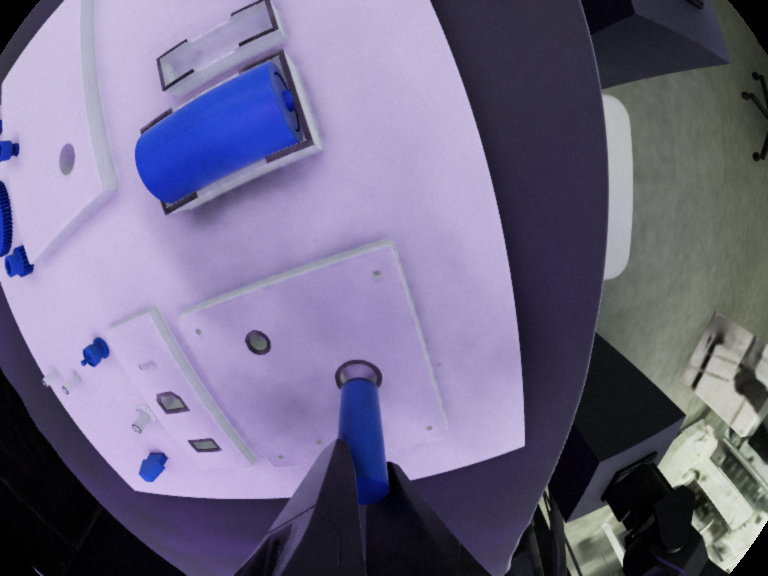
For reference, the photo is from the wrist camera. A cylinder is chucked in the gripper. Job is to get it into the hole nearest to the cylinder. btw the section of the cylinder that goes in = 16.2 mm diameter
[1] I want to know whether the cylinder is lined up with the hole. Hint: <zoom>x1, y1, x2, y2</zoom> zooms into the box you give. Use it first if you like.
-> <zoom>220, 310, 450, 540</zoom>
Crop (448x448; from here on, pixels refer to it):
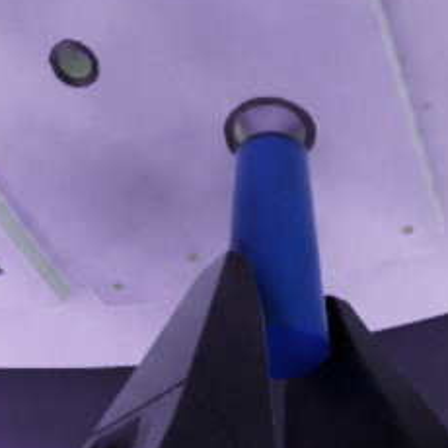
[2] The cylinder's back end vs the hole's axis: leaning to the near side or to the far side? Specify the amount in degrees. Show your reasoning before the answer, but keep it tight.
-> If it were straight, the cylinder would be seen about 40° from end-on
It's seen about 38° from end-on
Its back end leans 40 - 38 = 2° to the near side, so its leading end points to the far side
Answer: 2 degrees to the near side
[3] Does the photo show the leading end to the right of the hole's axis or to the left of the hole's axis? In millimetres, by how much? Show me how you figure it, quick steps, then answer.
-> Leading end at (271, 160), hole at (270, 134)
Gap along the axis ≈ 15.3 mm
Pushed straight in, it lands at (273, 118)
Its miss has a component of 2.9 px right
Scale that way ≈ 4.23 px/mm
Offset = 2.9 / 4.23 = 0.7 mm
Answer: 0.7 mm right
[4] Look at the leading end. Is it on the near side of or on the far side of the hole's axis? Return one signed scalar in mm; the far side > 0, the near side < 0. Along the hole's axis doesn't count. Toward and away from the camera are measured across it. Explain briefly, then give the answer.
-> Leading end at (271, 160), hole at (270, 134)
Gap along the axis ≈ 15.3 mm
Pushed straight in, it lands at (273, 118)
Its miss has a component of 15.7 px to the near side
Scale that way ≈ 3.35 px/mm
Offset = 15.7 / 3.35 = 4.7 mm
Answer: -4.7
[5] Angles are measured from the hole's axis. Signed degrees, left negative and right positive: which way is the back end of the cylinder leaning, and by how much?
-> +2°
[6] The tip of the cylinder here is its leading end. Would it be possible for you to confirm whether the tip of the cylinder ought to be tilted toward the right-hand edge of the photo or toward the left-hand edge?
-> It ought to be tilted toward the right-hand edge.
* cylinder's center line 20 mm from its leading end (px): (272, 224)
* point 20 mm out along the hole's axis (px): (266, 190)
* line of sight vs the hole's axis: 37 degrees
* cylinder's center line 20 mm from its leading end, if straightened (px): (268, 226)
